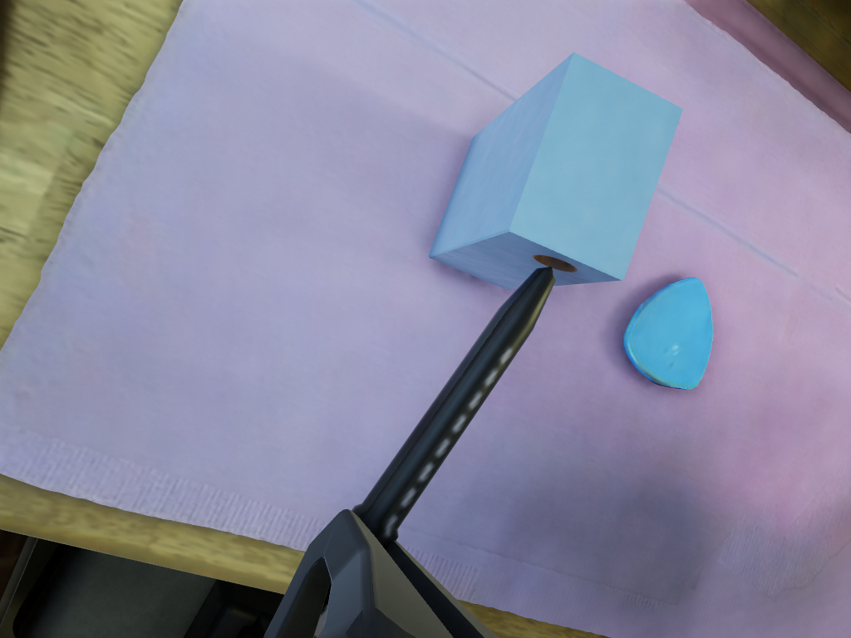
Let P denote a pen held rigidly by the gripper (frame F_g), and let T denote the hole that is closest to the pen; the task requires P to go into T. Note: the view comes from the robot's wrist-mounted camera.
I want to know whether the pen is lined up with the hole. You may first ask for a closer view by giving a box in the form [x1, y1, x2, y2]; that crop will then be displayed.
[480, 200, 690, 410]
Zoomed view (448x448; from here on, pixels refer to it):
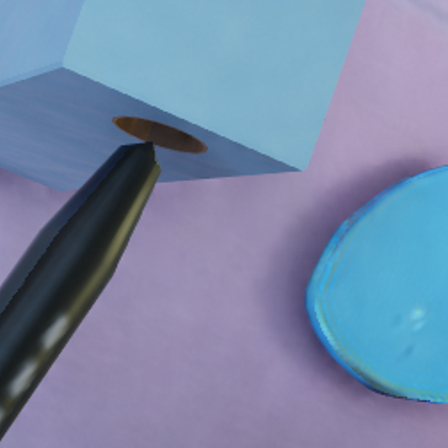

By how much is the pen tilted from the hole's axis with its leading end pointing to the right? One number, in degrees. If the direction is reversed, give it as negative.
14

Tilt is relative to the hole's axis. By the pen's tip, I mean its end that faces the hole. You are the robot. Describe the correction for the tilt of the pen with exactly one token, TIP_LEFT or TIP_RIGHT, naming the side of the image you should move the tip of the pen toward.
TIP_LEFT

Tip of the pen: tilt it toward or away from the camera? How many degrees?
Toward, 6°

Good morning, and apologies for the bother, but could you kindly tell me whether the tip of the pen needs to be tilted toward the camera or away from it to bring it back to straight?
Toward

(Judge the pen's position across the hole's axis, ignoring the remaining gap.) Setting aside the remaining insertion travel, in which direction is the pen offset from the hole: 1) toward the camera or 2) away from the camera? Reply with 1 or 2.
1
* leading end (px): (152, 141)
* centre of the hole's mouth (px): (159, 135)
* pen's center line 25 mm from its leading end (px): (37, 309)
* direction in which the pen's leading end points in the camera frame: [0.57, -0.81, 0.13]
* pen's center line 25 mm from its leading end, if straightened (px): (83, 335)
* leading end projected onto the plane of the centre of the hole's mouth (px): (159, 123)
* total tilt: 15 degrees
